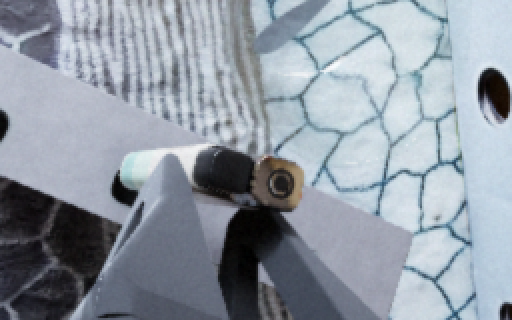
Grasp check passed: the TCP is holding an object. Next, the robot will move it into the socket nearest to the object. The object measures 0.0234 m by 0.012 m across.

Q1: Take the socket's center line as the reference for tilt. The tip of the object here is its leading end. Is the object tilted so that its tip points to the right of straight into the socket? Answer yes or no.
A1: no
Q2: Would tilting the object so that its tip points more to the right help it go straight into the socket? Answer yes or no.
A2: yes
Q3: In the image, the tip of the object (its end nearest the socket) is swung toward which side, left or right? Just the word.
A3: left
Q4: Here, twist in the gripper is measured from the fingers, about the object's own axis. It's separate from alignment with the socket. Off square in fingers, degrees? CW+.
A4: -7°
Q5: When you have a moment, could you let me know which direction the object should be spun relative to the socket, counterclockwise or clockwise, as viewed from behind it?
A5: Clockwise
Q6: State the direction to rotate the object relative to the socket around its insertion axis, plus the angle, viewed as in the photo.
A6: clockwise, 7°
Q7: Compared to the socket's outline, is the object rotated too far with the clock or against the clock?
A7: against
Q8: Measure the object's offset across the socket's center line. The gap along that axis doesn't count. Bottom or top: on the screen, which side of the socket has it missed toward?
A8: top
